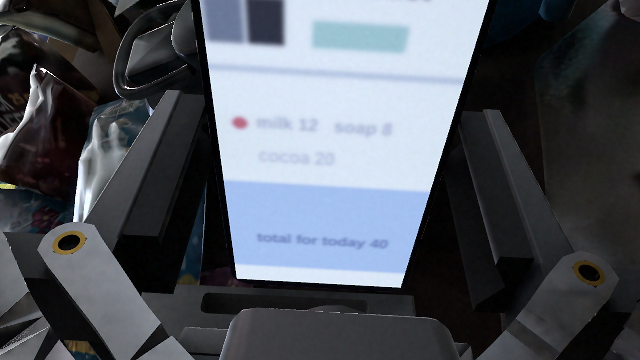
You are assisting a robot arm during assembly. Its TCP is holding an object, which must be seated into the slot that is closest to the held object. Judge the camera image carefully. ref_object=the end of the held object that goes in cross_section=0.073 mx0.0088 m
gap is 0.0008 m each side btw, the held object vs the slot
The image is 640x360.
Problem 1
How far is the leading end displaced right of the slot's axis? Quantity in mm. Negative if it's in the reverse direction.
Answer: 14.2

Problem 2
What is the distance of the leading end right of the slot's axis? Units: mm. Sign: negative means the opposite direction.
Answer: 14.2

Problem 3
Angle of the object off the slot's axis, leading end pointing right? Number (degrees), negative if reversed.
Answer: 0

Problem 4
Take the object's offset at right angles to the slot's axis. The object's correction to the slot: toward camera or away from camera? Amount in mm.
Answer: Toward camera, 1.6 mm.

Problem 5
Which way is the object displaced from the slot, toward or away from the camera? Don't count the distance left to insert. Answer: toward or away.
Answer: away

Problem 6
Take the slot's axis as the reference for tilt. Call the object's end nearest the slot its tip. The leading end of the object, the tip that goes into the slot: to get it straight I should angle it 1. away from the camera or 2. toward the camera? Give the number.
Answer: 2

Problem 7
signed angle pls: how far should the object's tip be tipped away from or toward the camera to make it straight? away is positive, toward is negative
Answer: -2°
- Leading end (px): (318, 281)
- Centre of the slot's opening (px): (285, 306)
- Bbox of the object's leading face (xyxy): [239, 269, 396, 294]
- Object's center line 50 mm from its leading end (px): (325, 203)
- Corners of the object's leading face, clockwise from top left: (242, 269), (395, 277), (396, 294), (239, 285)
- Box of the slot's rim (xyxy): [199, 292, 369, 321]
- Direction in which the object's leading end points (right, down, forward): [-0.05, 0.69, 0.72]
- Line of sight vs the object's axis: 32 degrees
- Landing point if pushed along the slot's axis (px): (317, 303)
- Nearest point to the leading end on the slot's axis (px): (284, 283)
